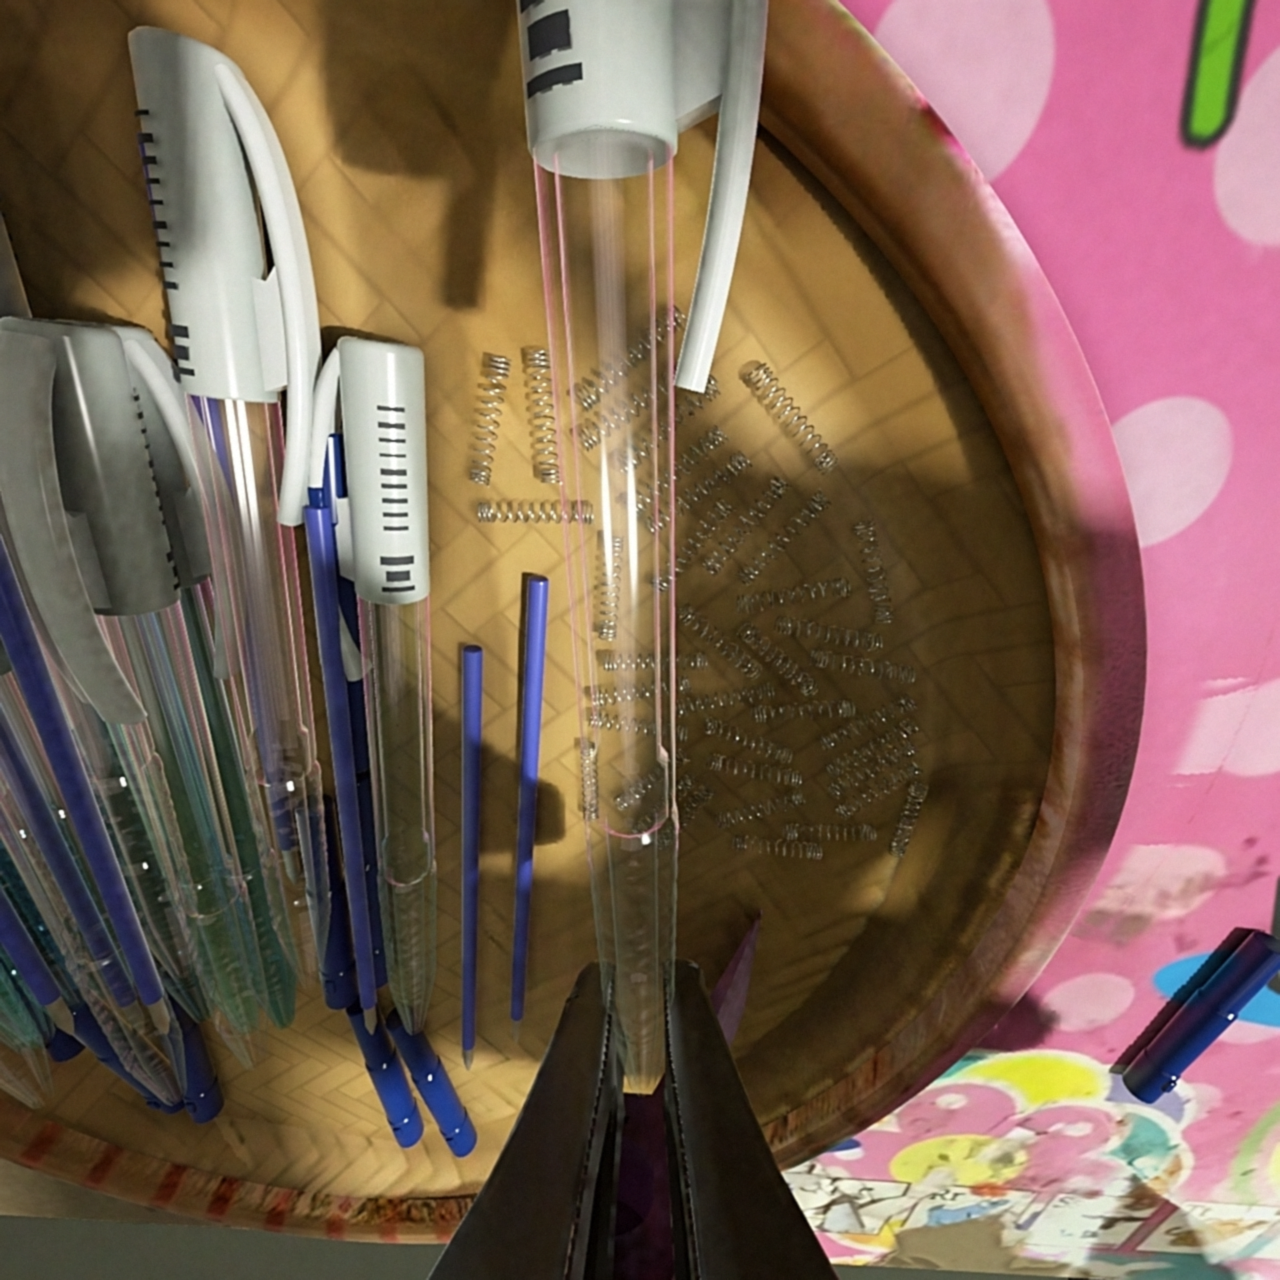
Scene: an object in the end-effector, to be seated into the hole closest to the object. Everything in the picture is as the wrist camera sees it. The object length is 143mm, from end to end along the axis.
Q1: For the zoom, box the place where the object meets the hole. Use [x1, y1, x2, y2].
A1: [450, 840, 870, 1260]
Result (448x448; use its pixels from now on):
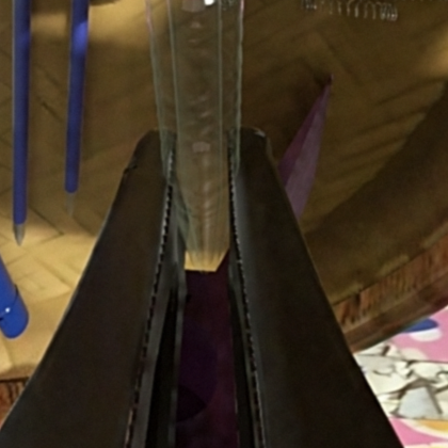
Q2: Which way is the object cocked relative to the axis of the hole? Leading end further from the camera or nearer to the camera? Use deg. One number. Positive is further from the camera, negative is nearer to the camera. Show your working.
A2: Leading end at [205, 257]
30 mm back along its center line: [200, 108]
If it were straight, that would be at [214, 113]
The difference has a component of 4.5 px further from the camera
At about 7.69 px/mm, that's 4.5 / 7.69 = 0.6 mm
Its back end leans asin(0.6 / 30) = 1° that way, so its leading end points nearer to the camera
So: -1
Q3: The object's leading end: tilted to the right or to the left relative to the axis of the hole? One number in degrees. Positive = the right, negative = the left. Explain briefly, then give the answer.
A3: Leading end at [205, 257]
30 mm back along its center line: [200, 108]
If it were straight, that would be at [214, 113]
The difference has a component of 14.4 px to the left
At about 8.46 px/mm, that's 14.4 / 8.46 = 1.7 mm
Its back end leans asin(1.7 / 30) = 3° that way, so its leading end points to the right
So: 3
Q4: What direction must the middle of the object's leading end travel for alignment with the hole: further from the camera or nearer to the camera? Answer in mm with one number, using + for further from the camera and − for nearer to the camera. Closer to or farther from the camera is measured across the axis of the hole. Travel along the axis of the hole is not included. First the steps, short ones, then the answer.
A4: Leading end at [205, 257], hole at [178, 365]
Gap along the axis ≈ 7.0 mm
Pushed straight in, it lands at [203, 285]
Its miss has a component of 81.8 px further from the camera
Scale that way ≈ 8.92 px/mm
Offset = 81.8 / 8.92 = 9.2 mm
So: -9.2
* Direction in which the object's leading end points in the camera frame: [0.02, 0.91, 0.41]
